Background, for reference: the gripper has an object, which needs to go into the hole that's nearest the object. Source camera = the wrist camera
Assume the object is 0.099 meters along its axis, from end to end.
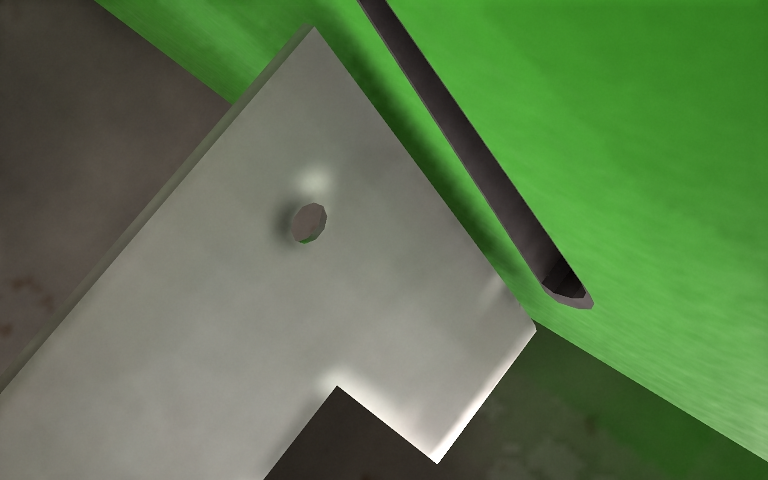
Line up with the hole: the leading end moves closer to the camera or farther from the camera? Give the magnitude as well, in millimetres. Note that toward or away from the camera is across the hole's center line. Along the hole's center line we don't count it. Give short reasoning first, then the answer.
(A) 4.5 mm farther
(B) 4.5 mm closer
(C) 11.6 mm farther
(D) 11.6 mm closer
Leading end at (457, 224), hole at (484, 157)
Gap along the axis ≈ 3.0 mm
Pushed straight in, it lands at (477, 198)
Its miss has a component of 36.7 px farther from the camera
Scale that way ≈ 3.17 px/mm
Offset = 36.7 / 3.17 = 11.6 mm
So: D

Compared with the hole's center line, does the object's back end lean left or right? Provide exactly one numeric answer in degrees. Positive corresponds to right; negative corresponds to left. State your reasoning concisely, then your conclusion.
Leading end at (457, 224)
20 mm back along its center line: (315, 406)
If it were straight, that would be at (317, 407)
The difference has a component of 2.2 px left
At about 11.77 px/mm, that's 2.2 / 11.77 = 0.2 mm
Its back end leans asin(0.2 / 20) = 1° that way, so its leading end points right
So: -1

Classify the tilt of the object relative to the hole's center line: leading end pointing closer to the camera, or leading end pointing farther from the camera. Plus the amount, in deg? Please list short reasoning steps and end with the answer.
If it were straight, the object would be seen about 78° from end-on
It's seen about 77° from end-on
Its back end leans 78 - 77 = 1° closer to the camera, so its leading end points farther from the camera
So: Farther, 1 deg

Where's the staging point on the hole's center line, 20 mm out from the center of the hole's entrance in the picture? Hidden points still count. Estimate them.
(321, 369)

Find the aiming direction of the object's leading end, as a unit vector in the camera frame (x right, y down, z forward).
[0.62, -0.77, 0.16]
